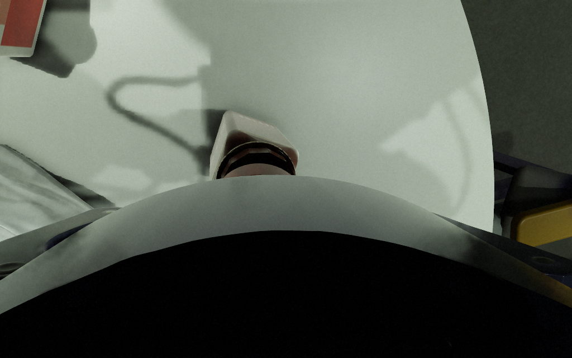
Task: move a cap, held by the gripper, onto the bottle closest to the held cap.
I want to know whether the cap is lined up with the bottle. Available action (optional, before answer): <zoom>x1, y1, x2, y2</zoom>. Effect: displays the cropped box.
<zoom>200, 140, 360, 300</zoom>
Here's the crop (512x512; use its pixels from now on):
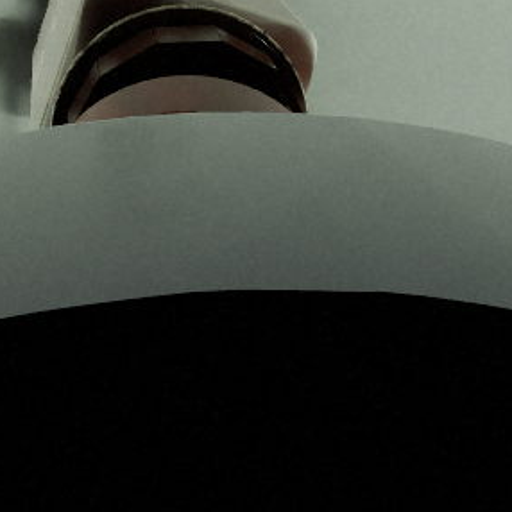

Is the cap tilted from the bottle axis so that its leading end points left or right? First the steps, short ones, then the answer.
Leading end at (188, 216)
10 mm back along its center line: (188, 247)
If it were straight, that would be at (196, 243)
The difference has a component of 9.0 px left
At about 7.27 px/mm, that's 9.0 / 7.27 = 1.2 mm
Its tail end leans asin(1.2 / 10) = 7° that way, so its leading end points right
=> Right

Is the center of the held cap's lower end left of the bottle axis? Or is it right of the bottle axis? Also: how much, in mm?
3.0 mm left

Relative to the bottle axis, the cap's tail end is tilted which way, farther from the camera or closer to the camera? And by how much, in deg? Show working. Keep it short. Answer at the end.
Leading end at (188, 216)
10 mm back along its center line: (188, 247)
If it were straight, that would be at (196, 243)
The difference has a component of 1.6 px farther from the camera
At about 6.58 px/mm, that's 1.6 / 6.58 = 0.2 mm
Its tail end leans asin(0.2 / 10) = 1° that way, so its leading end points closer to the camera
=> 1° farther

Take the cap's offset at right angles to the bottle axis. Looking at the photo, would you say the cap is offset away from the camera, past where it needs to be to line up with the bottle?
Yes
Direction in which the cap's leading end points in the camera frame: [-0.07, -0.37, 0.93]
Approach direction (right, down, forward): [-0.19, -0.31, 0.93]
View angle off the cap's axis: 26°
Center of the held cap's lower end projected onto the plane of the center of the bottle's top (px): (180, 190)
